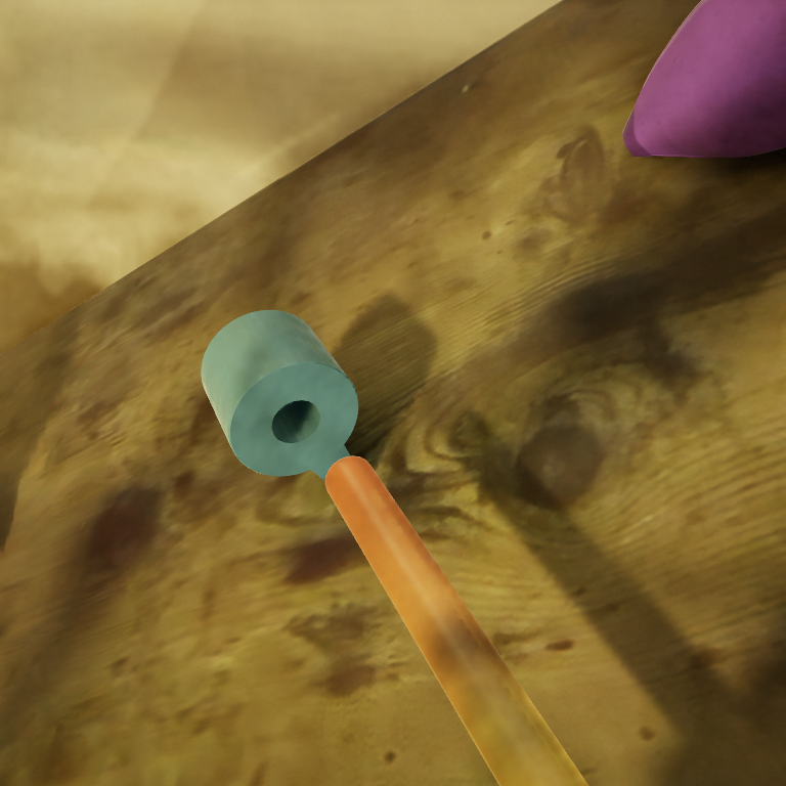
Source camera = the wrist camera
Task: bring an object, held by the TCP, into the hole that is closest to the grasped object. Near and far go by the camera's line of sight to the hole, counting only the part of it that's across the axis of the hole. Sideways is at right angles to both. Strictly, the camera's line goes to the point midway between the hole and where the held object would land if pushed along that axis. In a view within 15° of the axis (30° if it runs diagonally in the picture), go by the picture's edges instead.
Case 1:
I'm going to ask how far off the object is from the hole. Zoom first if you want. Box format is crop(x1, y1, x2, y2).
crop(150, 300, 450, 600)
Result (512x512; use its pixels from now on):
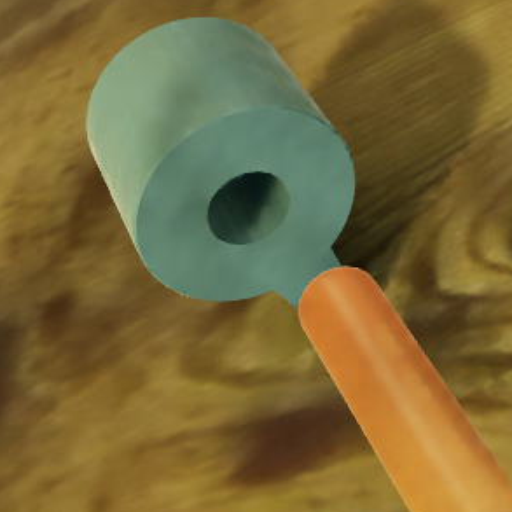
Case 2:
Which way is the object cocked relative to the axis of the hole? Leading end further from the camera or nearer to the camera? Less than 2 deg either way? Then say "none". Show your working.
If it were straight, the object would be seen about 44° from end-on
It's seen about 45° from end-on
Its tail end leans 45 - 44 = 1° further from the camera, so its leading end points nearer to the camera
So: none
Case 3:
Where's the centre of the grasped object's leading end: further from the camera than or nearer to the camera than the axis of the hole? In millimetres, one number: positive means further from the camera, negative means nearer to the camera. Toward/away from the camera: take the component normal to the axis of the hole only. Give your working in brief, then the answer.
Leading end at [331, 292], hole at [249, 208]
Gap along the axis ≈ 32.4 mm
Pushed straight in, it lands at [256, 173]
Its miss has a component of 26.6 px nearer to the camera
Scale that way ≈ 4.86 px/mm
Offset = 26.6 / 4.86 = 5.5 mm
So: -5.5
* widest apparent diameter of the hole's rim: 88 px
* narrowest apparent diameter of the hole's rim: 67 px
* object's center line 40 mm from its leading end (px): [458, 493]
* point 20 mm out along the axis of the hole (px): [291, 280]
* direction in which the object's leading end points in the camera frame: [-0.42, -0.52, 0.74]
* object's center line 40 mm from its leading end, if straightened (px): [457, 491]
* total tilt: 1 deg
